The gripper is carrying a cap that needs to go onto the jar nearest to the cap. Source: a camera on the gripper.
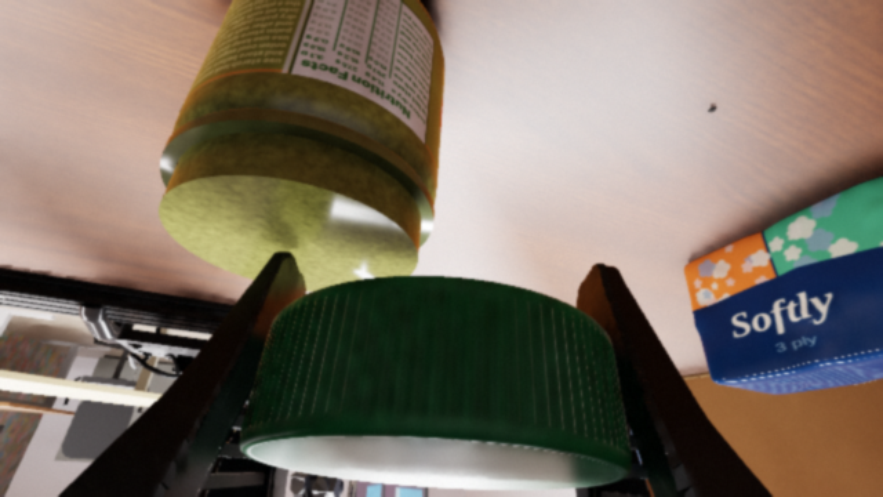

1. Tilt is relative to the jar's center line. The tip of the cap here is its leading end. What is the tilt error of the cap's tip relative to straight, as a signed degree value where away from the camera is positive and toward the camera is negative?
+8°
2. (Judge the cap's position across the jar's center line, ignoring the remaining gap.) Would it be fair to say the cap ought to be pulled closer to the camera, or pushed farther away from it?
pushed
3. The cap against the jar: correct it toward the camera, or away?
away
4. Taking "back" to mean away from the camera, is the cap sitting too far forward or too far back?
too far forward
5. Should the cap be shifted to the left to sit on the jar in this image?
Yes
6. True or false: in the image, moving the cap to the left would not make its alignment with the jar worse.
True
